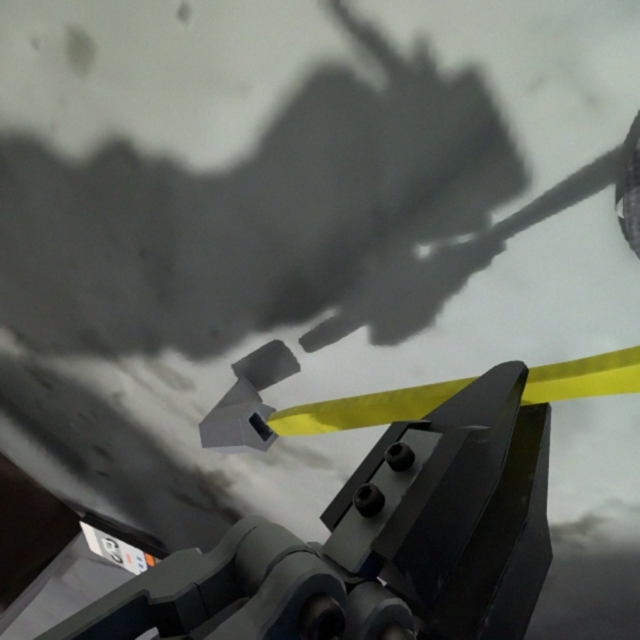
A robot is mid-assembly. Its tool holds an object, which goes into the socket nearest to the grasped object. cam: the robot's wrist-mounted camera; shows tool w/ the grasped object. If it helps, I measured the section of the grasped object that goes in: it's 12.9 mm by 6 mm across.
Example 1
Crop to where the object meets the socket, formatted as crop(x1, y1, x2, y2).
crop(220, 380, 340, 500)
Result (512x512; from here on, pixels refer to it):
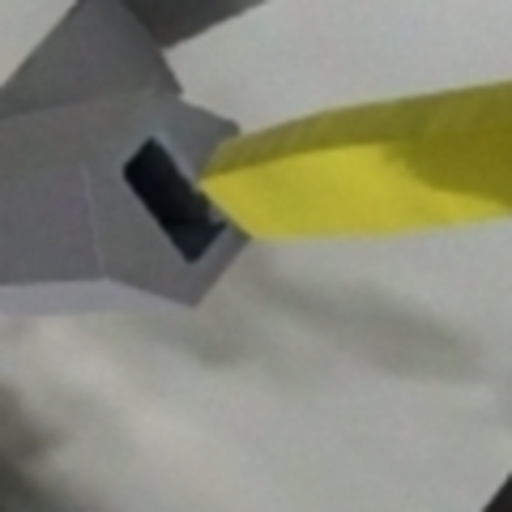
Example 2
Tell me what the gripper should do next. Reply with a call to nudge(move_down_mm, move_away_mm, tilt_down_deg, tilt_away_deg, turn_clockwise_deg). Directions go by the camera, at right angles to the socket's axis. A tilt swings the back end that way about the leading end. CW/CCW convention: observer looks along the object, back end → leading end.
nudge(-0.1, -0.1, 1, 1, 9)
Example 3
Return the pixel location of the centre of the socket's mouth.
(175, 197)
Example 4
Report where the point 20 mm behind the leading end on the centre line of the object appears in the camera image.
(353, 173)
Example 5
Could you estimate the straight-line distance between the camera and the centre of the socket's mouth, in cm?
18.4 cm
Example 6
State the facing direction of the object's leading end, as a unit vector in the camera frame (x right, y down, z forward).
[-0.67, 0.28, 0.69]
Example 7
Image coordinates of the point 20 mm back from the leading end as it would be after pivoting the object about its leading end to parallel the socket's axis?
(355, 175)
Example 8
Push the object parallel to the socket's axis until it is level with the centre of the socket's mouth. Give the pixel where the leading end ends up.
(176, 197)
